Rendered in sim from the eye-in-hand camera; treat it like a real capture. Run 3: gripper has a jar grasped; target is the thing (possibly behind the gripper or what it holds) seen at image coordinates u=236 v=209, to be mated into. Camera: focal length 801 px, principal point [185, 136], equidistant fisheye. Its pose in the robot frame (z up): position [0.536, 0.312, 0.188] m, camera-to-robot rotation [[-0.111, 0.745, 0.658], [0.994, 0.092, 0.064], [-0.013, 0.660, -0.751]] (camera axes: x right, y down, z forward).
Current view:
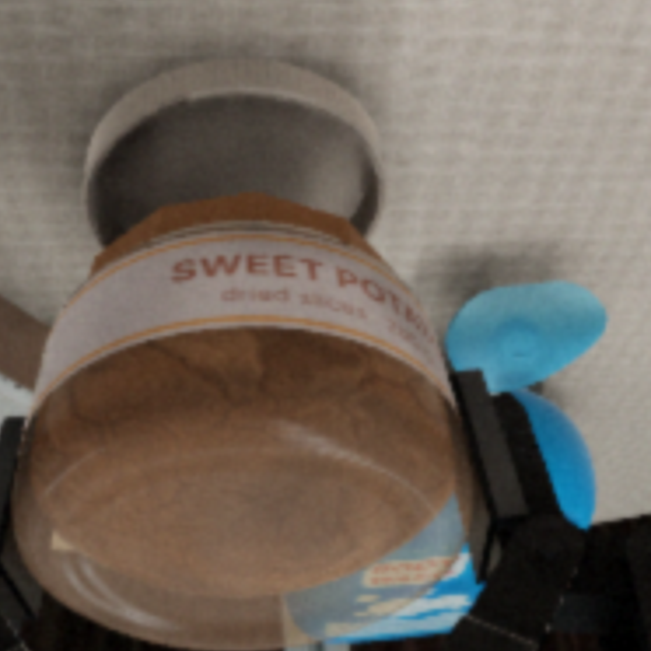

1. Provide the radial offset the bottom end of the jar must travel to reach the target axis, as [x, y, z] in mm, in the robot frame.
[3.2, 1.0, 0.0]
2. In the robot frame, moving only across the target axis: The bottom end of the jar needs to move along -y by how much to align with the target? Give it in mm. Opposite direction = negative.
-1
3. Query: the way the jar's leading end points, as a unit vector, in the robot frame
[0.23, 0.05, -0.97]
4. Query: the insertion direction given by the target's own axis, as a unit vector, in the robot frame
[0.00, 0.00, -1.00]
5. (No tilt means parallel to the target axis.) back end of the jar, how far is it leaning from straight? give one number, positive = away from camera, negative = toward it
-13.4°
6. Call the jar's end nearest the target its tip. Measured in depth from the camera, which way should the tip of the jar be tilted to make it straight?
Toward the camera
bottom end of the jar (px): [239, 331]
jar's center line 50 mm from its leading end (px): [242, 509]
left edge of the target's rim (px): [93, 214]
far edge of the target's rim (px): [239, 296]
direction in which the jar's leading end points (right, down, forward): [0.04, -0.47, 0.88]
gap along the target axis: 42 mm
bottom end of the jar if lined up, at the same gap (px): [241, 339]
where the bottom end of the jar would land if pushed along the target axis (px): [234, 200]
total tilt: 13.4 degrees
